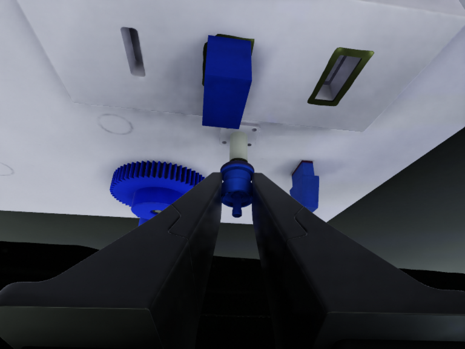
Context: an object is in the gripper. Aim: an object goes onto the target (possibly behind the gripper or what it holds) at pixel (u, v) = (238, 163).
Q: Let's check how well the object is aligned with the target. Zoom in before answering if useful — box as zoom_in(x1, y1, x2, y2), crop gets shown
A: zoom_in(160, 120, 290, 250)
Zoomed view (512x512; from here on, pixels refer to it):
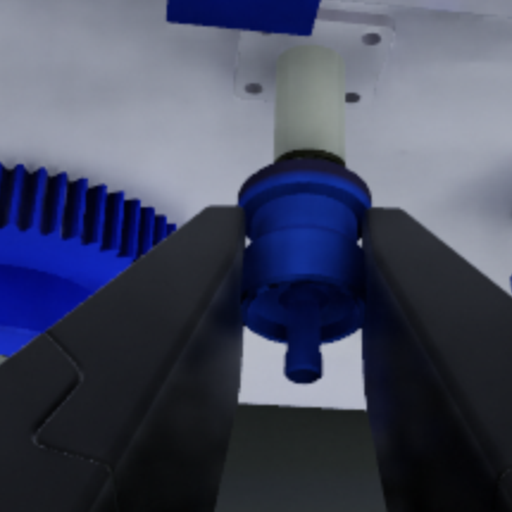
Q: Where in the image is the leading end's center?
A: (304, 197)
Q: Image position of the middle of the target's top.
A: (309, 171)
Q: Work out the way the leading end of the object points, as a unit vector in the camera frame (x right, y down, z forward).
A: [0.02, -0.79, 0.61]
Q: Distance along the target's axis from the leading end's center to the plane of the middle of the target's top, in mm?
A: 5.4 mm
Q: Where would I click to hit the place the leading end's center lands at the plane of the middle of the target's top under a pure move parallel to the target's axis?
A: (304, 155)
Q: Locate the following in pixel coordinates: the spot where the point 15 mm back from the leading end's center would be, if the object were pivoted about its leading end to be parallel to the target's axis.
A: (303, 325)
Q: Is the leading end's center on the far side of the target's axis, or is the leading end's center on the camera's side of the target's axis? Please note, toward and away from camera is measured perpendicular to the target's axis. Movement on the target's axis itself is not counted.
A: camera's side
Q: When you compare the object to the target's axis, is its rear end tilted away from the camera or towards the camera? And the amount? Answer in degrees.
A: 10° towards
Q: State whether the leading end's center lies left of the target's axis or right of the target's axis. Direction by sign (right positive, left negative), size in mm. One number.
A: -0.5
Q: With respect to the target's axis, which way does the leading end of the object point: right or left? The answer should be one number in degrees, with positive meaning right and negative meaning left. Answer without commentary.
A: 0
